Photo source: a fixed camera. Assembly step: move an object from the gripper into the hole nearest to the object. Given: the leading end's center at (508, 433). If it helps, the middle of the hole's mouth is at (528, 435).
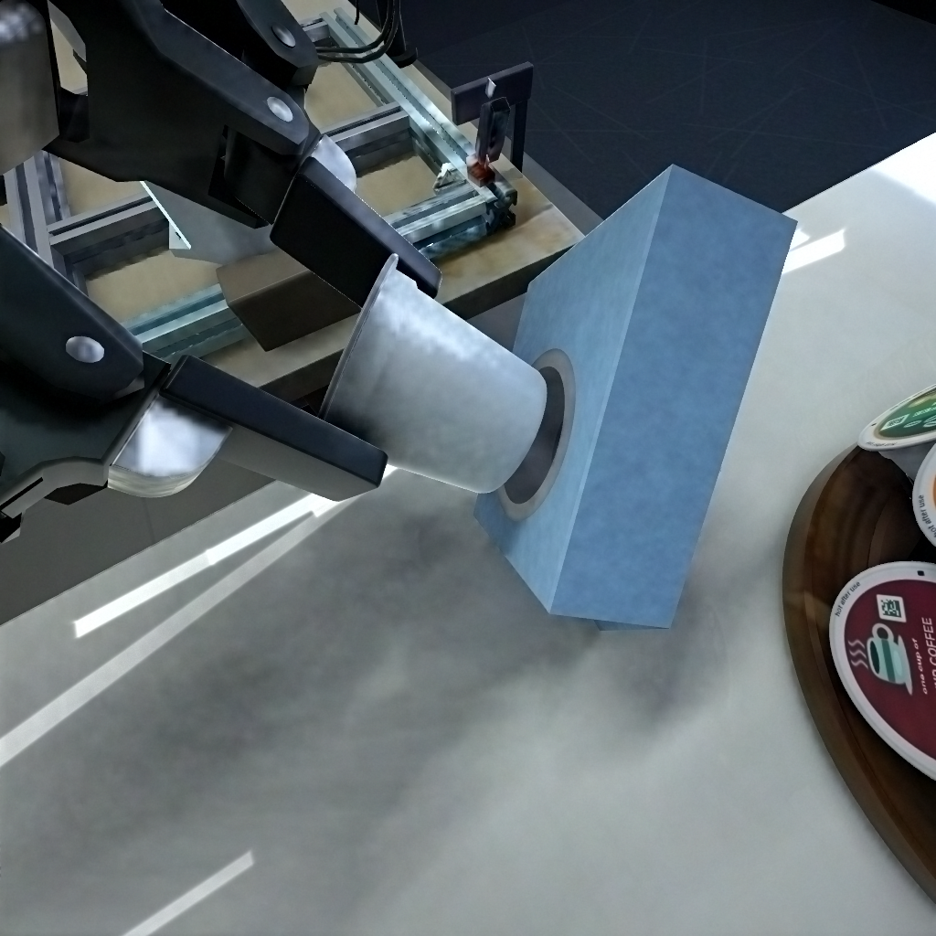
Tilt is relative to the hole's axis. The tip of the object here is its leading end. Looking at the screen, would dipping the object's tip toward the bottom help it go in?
No
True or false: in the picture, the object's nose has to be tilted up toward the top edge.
True
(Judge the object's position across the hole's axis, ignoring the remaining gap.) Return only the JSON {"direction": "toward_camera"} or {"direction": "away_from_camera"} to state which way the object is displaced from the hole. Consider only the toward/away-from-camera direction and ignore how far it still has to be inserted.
{"direction": "toward_camera"}
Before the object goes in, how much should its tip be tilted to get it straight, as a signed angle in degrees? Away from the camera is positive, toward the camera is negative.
-3°
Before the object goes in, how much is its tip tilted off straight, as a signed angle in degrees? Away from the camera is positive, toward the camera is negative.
+3°
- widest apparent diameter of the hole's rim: 141 px
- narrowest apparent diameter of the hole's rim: 53 px
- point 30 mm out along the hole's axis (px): (425, 411)
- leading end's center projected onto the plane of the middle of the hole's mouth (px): (532, 439)
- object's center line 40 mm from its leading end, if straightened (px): (358, 398)
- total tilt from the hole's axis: 12°
